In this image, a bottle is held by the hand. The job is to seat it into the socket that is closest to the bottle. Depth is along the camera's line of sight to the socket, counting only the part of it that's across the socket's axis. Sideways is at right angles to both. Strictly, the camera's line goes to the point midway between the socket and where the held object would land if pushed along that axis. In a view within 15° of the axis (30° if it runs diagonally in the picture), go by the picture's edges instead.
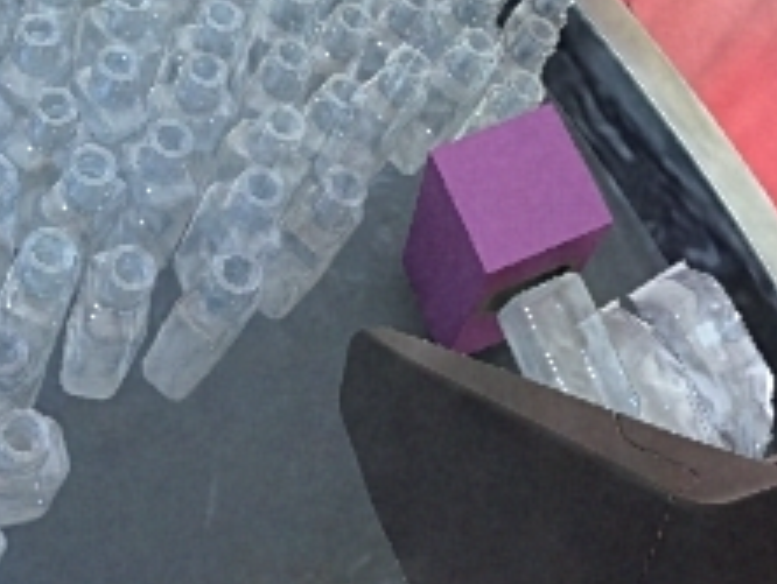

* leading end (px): (536,292)
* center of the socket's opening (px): (527,288)
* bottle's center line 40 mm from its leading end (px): (580,387)
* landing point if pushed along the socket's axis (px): (532,285)
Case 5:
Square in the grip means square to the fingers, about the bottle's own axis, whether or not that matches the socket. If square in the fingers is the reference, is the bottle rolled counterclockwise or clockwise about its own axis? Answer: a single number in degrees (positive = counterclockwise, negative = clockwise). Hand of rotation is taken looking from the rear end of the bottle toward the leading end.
14
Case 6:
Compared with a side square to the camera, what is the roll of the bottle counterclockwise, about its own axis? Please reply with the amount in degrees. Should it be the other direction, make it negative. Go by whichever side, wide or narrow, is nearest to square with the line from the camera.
-34
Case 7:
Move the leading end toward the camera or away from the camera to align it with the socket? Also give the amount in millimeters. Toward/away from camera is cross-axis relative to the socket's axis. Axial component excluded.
Unclear from this view: somewhere between 18.0 mm toward and 6.0 mm away. I'd look again from closer, or from another side.
